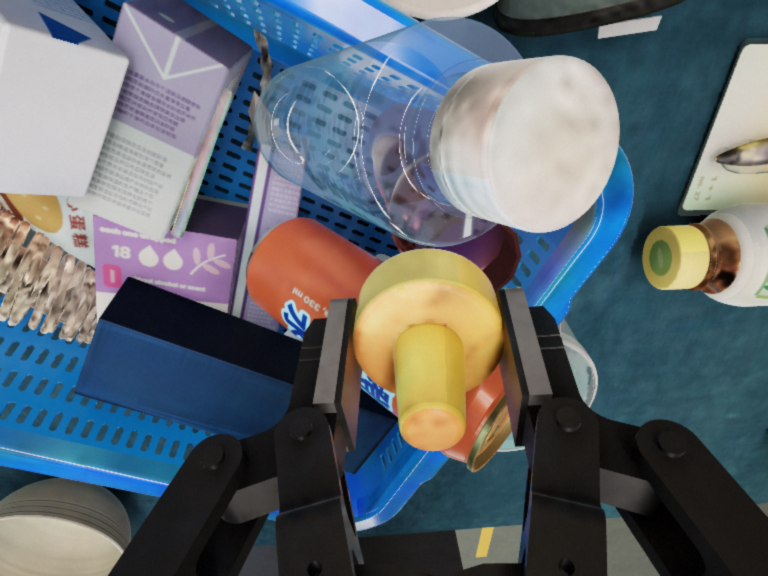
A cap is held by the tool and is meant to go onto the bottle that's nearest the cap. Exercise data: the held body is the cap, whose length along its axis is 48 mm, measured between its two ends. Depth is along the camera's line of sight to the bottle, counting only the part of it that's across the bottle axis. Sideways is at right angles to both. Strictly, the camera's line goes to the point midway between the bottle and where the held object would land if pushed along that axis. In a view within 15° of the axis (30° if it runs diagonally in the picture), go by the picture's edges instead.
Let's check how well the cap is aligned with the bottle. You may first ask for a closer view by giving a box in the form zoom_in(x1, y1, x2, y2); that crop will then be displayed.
zoom_in(240, 130, 600, 490)
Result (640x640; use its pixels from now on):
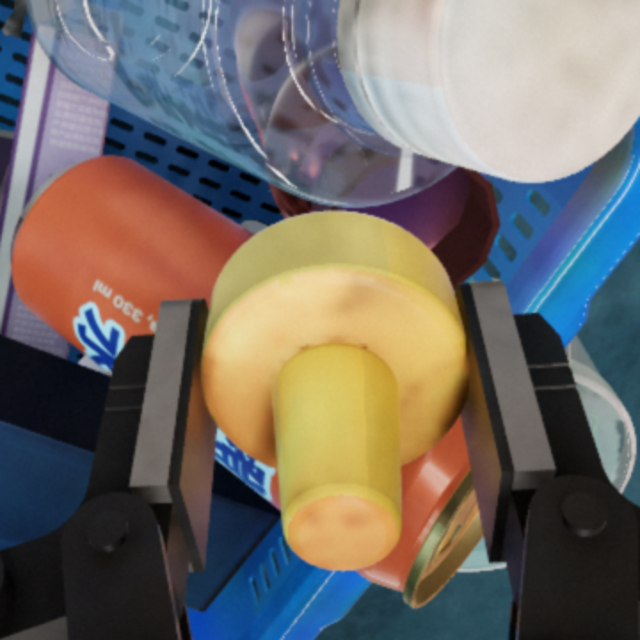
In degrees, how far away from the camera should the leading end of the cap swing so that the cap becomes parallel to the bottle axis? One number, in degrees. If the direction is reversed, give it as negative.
-3
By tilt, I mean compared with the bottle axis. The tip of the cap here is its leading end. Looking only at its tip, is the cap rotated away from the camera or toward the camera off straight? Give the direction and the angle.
Away from the camera, 3°
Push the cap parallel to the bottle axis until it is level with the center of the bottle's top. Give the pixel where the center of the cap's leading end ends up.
[310, 234]
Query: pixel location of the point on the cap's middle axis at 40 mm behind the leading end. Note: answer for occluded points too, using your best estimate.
[339, 489]
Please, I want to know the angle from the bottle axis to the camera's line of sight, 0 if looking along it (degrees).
33 degrees
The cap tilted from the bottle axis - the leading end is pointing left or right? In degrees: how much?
Right, 6 degrees
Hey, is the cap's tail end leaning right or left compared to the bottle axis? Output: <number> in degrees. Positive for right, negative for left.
-6
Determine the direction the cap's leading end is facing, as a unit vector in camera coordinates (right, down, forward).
[0.04, -0.53, 0.84]
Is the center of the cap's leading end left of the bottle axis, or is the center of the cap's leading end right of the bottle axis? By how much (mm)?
Left, 19 mm
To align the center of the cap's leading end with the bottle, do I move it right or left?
Right
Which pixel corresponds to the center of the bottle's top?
[412, 233]
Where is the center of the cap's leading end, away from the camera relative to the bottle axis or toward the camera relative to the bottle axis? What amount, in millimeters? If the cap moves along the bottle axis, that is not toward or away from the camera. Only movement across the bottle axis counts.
Toward, 8 mm
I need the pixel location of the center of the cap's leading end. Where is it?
[331, 314]
